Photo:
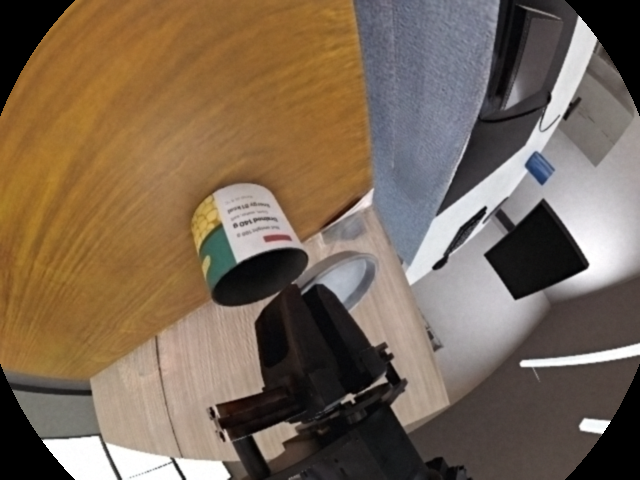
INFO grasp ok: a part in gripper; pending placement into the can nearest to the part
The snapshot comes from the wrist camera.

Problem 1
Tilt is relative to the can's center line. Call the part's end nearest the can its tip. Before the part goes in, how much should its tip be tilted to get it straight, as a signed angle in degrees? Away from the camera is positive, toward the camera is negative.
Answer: -12°
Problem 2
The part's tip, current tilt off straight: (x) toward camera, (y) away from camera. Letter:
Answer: y
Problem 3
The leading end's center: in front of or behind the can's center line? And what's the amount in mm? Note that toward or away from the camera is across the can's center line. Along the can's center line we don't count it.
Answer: In front, 3.4 mm
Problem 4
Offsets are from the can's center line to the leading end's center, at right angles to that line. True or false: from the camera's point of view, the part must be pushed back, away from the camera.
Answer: True
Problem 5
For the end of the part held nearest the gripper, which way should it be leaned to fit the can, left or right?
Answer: left
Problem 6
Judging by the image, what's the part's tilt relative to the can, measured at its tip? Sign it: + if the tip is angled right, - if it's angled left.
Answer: -6°
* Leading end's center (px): (324, 291)
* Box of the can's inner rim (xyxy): [212, 249, 306, 305]
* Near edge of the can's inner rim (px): (244, 260)
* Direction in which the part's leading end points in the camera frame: [-0.56, -0.59, 0.58]
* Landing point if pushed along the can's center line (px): (304, 256)
